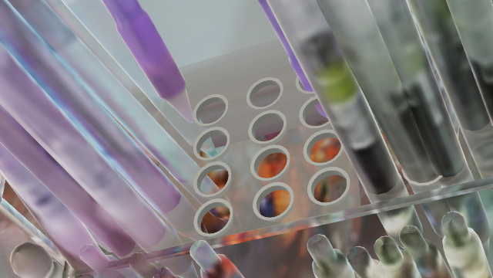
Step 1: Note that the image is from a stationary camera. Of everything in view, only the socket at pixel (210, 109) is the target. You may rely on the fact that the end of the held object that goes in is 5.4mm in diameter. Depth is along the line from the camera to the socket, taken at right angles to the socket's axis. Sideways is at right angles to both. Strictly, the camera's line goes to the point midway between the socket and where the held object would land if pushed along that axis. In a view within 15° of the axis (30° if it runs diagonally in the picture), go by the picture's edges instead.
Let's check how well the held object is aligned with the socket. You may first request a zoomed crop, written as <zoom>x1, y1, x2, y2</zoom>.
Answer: <zoom>140, 50, 290, 200</zoom>
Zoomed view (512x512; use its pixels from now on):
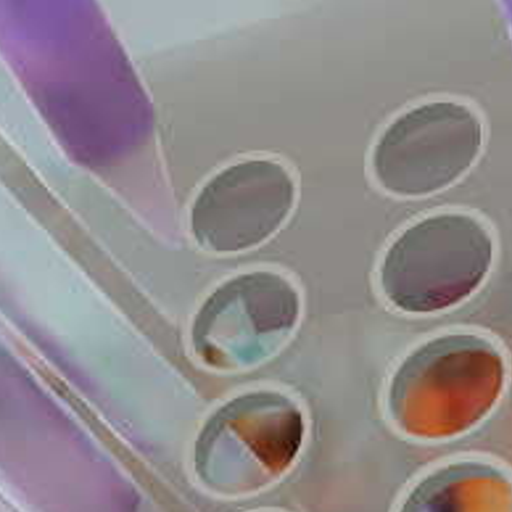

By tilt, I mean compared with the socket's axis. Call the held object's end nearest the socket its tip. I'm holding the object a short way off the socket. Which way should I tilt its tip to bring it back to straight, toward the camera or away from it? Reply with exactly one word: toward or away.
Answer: away

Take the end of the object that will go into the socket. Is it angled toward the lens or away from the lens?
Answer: Toward the lens

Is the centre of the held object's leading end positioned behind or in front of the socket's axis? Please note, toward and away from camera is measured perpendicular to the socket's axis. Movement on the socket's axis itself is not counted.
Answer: In front

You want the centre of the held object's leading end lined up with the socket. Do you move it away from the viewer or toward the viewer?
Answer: Away

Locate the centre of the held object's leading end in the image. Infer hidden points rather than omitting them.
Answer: (179, 248)

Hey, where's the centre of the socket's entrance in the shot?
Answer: (240, 204)

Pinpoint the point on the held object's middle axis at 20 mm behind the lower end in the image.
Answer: (88, 96)

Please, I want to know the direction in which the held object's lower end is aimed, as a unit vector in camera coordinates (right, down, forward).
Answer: [0.40, 0.73, 0.55]

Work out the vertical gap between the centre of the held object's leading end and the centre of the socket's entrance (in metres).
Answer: 0.0037 m

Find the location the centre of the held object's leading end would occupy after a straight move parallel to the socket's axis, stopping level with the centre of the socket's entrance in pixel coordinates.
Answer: (194, 269)
